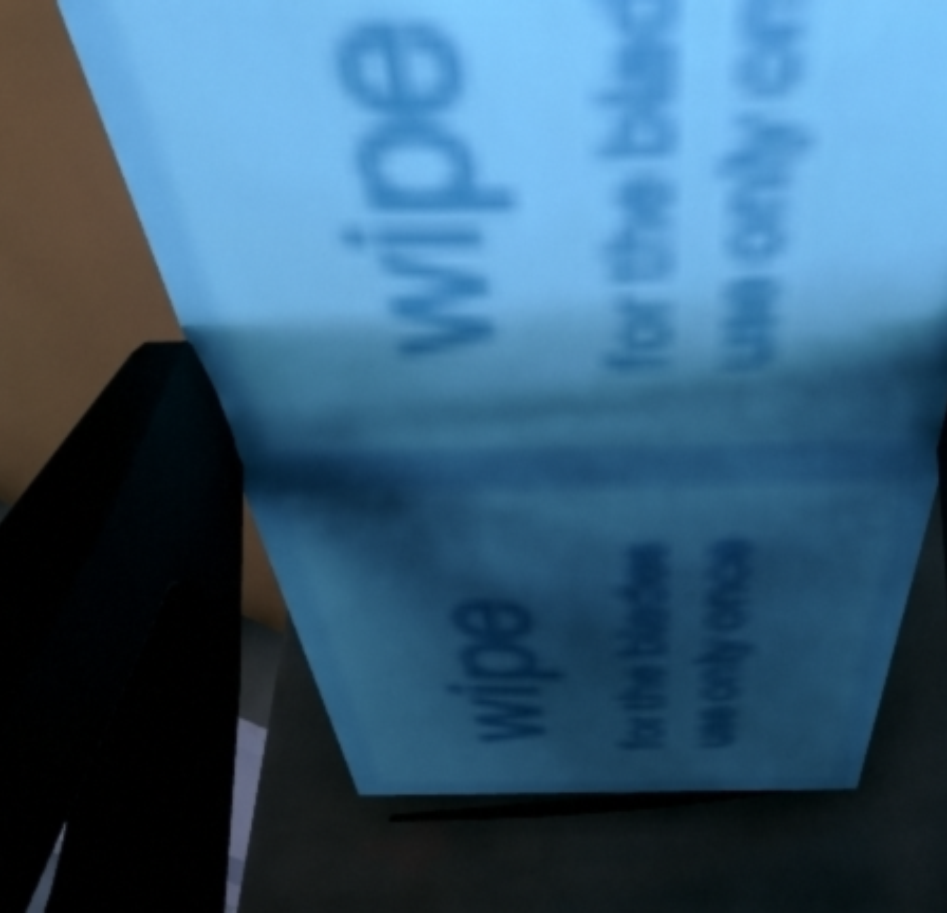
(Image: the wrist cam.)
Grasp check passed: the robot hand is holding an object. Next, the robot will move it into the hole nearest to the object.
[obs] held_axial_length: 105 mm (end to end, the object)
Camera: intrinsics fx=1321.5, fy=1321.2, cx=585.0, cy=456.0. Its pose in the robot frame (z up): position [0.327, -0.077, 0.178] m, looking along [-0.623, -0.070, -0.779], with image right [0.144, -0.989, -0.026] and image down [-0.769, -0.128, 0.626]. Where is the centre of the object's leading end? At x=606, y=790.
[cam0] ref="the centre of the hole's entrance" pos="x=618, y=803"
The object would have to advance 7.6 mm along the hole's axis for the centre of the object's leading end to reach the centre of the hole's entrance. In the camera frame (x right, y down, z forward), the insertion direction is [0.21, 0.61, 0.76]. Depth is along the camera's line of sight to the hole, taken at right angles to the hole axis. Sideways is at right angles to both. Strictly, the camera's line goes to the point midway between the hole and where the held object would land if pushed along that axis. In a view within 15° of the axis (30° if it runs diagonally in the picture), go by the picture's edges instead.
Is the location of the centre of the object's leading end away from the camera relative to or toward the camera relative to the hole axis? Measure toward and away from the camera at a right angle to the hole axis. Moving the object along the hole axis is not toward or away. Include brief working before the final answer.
Leading end at x=606, y=790, hole at x=618, y=803
Gap along the axis ≈ 7.6 mm
Pushed straight in, it lands at x=620, y=820
Its miss has a component of 16.3 px toward the camera
Scale that way ≈ 8.61 px/mm
Offset = 16.3 / 8.61 = 1.9 mm
Answer: toward
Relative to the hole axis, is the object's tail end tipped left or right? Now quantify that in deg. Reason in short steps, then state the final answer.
Leading end at x=606, y=790
50 mm back along its center line: x=588, y=488
If it were straight, that would be at x=475, y=507
The difference has a component of 110.7 px right
At about 13.51 px/mm, that's 110.7 / 13.51 = 8.2 mm
Its tail end leans asin(8.2 / 50) = 9° that way, so its leading end points left
Answer: right, 9°
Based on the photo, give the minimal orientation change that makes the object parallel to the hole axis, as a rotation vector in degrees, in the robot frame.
[-2, -2, 10]
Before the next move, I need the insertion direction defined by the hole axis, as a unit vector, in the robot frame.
[-0.92, -0.34, -0.22]
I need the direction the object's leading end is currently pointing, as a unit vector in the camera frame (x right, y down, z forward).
[0.04, 0.64, 0.77]
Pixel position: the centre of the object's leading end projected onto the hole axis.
x=604, y=772
